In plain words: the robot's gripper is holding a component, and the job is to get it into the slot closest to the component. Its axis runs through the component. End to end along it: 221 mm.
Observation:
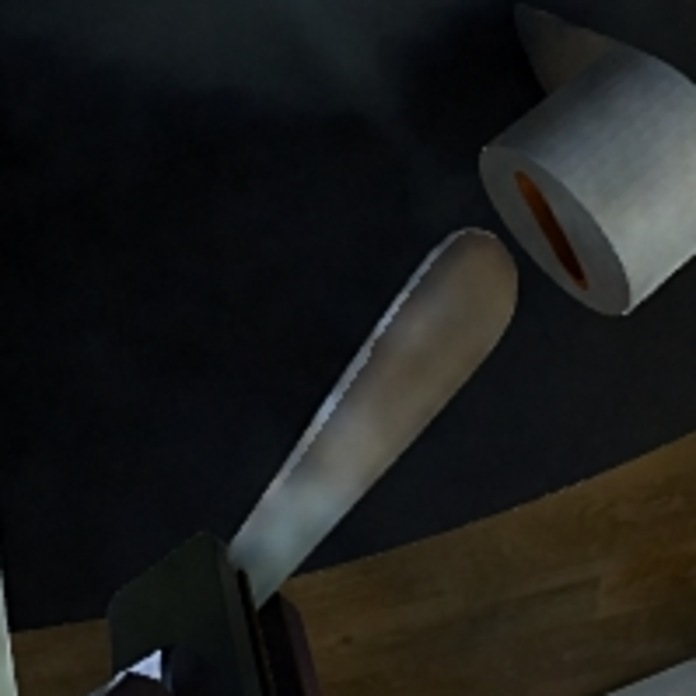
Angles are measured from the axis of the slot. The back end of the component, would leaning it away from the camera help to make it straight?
Yes
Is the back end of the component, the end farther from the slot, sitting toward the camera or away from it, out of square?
Toward the camera
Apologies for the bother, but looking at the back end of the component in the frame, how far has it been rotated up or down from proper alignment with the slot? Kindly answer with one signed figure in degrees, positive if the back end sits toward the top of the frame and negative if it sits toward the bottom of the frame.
-10°
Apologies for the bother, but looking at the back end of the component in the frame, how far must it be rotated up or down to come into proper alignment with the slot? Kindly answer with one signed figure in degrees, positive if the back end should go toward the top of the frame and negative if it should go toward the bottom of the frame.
+10°
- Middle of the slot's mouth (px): x=553, y=232
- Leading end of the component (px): x=504, y=249
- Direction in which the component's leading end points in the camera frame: [0.61, -0.78, 0.12]
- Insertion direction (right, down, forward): [0.75, -0.65, -0.11]
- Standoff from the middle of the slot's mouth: 8.8 mm
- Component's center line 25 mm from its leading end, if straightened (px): x=394, y=343
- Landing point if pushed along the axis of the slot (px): x=541, y=218
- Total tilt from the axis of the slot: 17°
